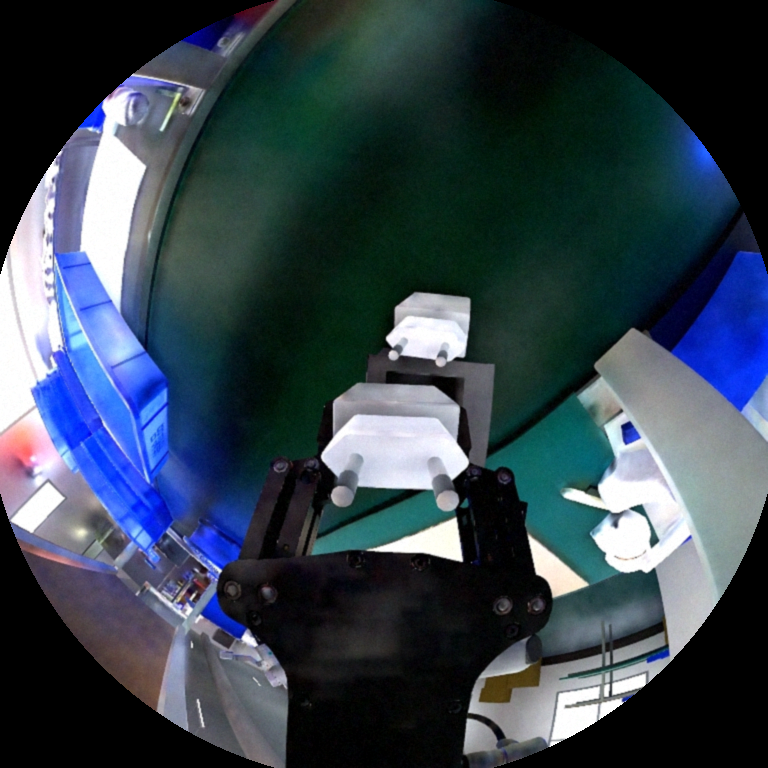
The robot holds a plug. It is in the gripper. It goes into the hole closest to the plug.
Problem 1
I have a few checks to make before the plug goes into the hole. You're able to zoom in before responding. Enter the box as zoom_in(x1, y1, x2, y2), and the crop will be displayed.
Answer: zoom_in(290, 330, 510, 550)
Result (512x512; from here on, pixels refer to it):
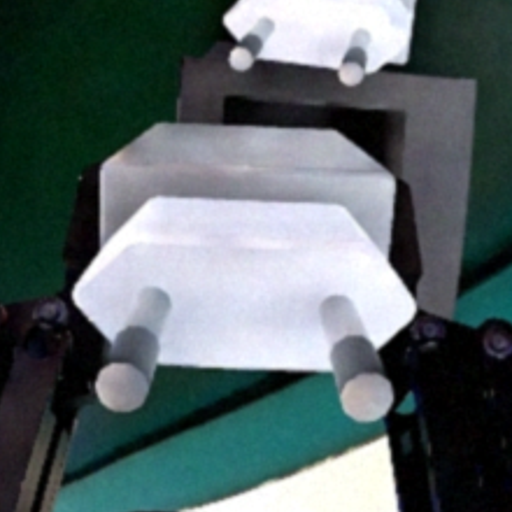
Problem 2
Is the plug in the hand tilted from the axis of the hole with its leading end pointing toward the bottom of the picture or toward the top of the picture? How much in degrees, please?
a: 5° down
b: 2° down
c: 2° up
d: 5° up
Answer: d
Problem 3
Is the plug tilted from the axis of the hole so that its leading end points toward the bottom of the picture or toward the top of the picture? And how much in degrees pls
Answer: up, 5°
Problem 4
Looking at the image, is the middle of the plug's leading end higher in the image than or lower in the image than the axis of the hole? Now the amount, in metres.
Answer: lower, 0.0037 m
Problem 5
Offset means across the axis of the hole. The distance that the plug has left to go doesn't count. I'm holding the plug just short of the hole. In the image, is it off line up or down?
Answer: down
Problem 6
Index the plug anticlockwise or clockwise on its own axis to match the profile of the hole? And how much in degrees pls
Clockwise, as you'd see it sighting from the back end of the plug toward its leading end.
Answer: clockwise, 2°
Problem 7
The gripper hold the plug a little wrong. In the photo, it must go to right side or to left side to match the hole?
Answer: Right side
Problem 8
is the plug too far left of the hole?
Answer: yes
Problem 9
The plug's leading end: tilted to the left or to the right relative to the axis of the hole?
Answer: right
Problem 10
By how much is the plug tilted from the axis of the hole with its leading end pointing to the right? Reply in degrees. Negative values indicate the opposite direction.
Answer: 2
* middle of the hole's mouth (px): (312, 161)
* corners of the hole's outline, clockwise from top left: (222, 94), (406, 107), (397, 225), (214, 214)
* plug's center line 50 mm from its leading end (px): (244, 258)
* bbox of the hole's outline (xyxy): [214, 94, 406, 225]
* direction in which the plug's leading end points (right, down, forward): [0.04, -0.10, 0.99]
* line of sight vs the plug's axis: 11°
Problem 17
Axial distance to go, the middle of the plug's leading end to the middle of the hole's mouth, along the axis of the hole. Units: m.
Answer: Can't tell exactly when looking along the axis: probably 0.0050 to 0.0190 m. A look from the side would help.
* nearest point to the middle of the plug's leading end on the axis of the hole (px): (317, 163)
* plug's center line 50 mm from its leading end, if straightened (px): (255, 225)
